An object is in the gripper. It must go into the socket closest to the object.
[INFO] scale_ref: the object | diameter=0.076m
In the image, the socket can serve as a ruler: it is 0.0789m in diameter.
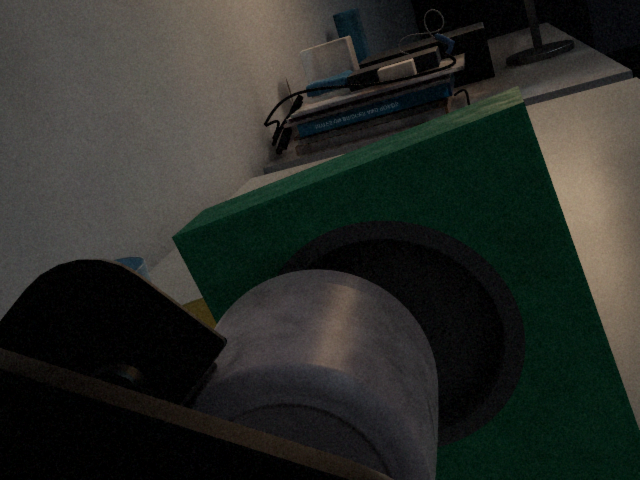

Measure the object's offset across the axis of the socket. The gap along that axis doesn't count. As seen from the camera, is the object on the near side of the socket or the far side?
far
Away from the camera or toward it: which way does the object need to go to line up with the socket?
toward
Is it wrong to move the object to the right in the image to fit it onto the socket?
No
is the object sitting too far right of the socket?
no
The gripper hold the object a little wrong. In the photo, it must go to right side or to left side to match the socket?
Right side
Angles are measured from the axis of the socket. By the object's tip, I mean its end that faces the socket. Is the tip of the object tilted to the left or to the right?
The tip is tilted to the left.
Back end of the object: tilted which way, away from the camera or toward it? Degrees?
Toward the camera, 19°
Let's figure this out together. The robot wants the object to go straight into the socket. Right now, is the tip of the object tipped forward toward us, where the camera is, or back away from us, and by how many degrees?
Back away from us, 19 degrees.
